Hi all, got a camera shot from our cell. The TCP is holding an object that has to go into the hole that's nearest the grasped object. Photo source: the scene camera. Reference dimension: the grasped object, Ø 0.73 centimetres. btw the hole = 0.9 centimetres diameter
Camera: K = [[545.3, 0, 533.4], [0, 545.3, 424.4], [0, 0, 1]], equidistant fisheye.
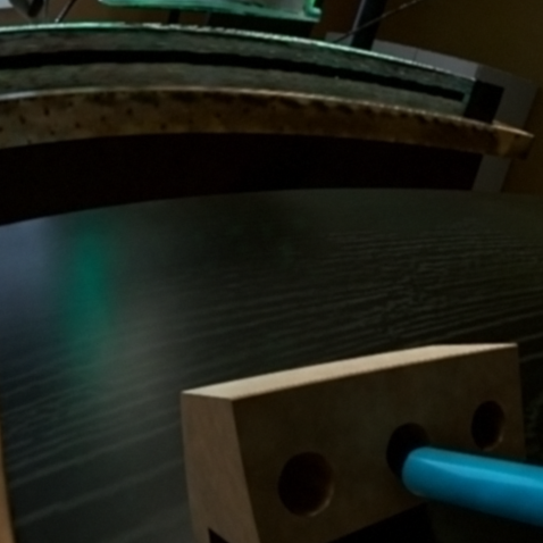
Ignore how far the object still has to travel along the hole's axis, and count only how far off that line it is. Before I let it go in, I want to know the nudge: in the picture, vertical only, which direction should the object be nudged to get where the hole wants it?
Up
